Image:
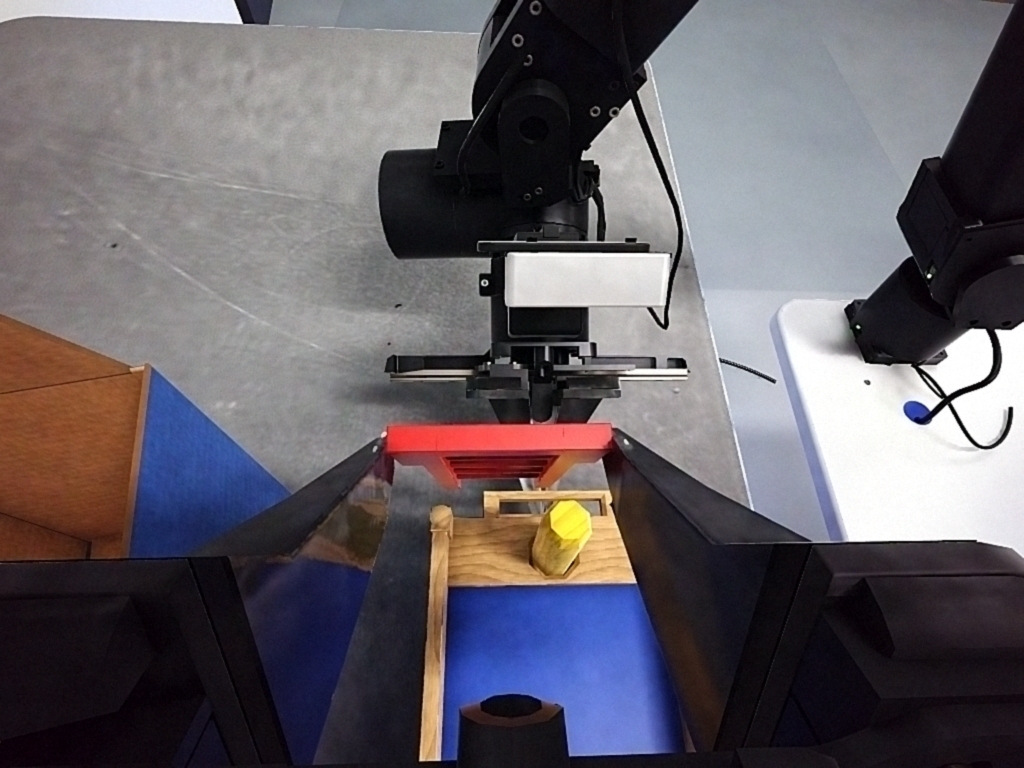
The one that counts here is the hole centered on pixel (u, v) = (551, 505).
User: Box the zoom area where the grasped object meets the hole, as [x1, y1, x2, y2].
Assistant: [280, 200, 680, 600]
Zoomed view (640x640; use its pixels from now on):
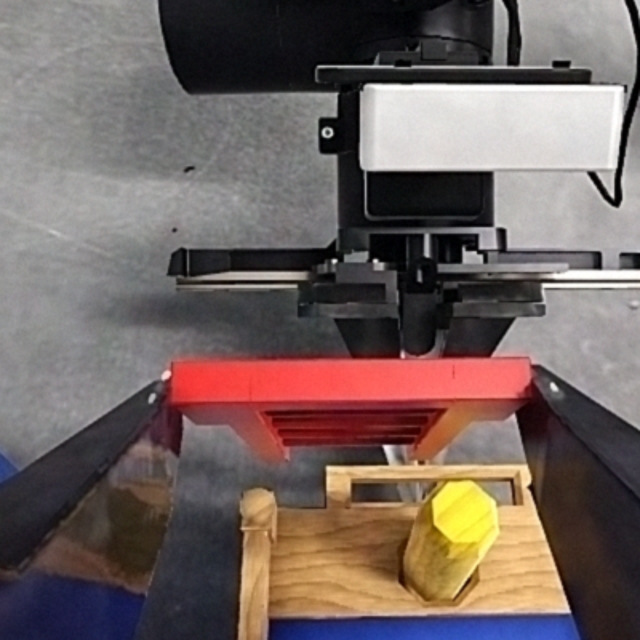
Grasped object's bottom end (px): (347, 450)
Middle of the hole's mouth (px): (433, 488)
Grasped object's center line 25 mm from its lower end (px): (348, 439)
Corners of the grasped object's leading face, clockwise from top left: (269, 442), (425, 440), (426, 457), (268, 460)
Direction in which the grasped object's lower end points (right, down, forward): [-0.04, 0.30, 0.95]
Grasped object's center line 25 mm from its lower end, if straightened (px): (348, 417)
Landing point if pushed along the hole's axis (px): (347, 462)

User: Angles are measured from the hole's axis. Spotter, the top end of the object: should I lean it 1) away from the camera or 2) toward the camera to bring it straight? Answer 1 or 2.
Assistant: 1

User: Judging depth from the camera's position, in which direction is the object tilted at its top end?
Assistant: Toward the camera's position

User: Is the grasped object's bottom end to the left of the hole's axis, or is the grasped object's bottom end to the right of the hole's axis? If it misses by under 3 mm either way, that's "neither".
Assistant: Left

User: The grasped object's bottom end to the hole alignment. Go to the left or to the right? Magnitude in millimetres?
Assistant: 25.8 mm right

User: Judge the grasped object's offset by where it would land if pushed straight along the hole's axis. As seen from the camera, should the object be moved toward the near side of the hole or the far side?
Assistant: near

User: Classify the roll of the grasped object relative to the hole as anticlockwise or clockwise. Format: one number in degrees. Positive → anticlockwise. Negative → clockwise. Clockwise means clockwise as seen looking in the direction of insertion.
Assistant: +0.2

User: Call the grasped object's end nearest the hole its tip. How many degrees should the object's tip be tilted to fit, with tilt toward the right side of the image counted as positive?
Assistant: 2.5°

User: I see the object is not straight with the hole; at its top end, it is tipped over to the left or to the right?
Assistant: It is tipped to the right.
